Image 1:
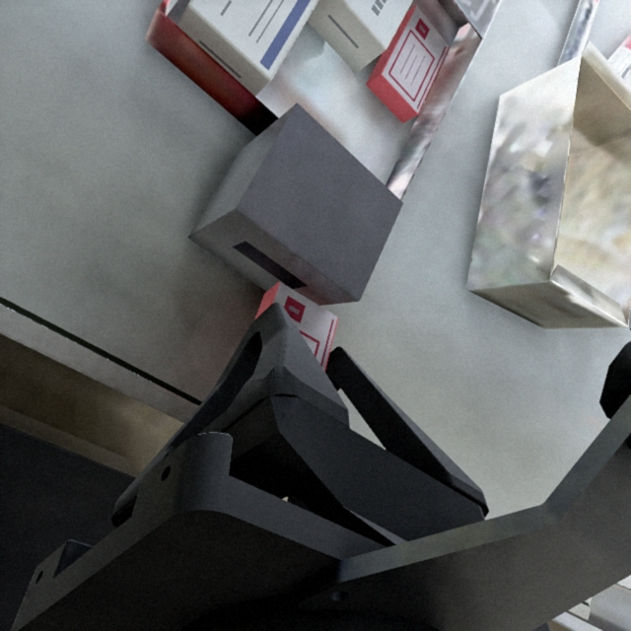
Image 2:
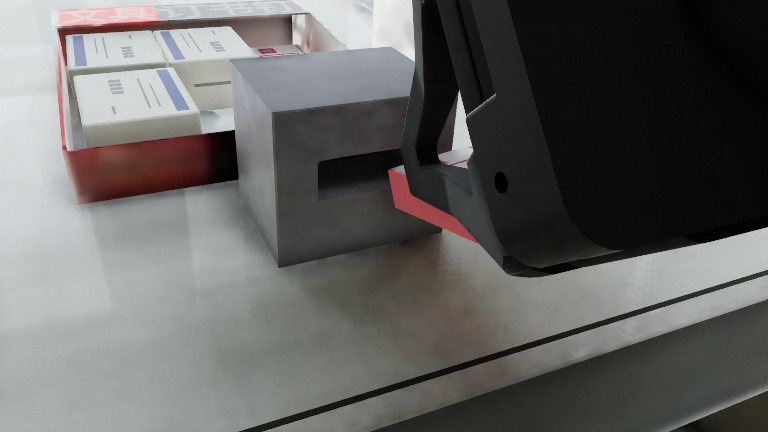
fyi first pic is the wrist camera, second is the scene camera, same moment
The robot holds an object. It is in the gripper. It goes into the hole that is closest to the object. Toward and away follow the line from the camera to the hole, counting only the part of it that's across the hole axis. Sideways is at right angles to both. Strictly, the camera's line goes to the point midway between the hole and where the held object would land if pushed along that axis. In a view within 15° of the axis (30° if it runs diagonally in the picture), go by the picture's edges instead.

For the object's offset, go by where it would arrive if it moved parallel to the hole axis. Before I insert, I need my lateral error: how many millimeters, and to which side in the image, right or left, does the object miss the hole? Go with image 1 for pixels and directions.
18.3 mm, right
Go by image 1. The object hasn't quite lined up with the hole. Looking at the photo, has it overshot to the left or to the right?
It has overshot to the right.
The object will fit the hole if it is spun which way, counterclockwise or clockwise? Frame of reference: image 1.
clockwise
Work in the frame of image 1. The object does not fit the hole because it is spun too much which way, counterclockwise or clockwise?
counterclockwise
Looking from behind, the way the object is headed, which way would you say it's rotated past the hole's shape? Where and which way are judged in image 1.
Counterclockwise.
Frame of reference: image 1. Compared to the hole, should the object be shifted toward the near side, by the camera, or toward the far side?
Toward the near side, 9.7 mm.
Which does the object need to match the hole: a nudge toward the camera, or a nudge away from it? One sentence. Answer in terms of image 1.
It needs a nudge toward the camera.
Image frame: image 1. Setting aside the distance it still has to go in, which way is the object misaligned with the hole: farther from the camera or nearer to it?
Farther
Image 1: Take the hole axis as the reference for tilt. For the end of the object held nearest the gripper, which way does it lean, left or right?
right
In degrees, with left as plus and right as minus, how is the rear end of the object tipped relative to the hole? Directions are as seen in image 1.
-6°
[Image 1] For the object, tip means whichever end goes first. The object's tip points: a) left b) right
a
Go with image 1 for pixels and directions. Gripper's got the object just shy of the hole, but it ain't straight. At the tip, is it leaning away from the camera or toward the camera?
Away
